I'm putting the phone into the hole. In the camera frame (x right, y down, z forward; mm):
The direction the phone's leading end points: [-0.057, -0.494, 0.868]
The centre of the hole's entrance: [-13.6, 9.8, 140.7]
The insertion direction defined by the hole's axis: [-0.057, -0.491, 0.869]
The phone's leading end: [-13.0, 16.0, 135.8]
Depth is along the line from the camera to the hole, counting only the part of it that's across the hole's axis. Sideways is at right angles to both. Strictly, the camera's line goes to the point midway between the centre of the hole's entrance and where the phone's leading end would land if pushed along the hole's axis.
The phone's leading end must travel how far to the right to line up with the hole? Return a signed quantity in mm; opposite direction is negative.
-0.4
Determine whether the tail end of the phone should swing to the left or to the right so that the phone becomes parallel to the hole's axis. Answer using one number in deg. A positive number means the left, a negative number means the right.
0
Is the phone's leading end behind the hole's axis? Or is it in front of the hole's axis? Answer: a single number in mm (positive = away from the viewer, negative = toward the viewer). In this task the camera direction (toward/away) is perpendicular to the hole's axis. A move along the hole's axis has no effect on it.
3.1
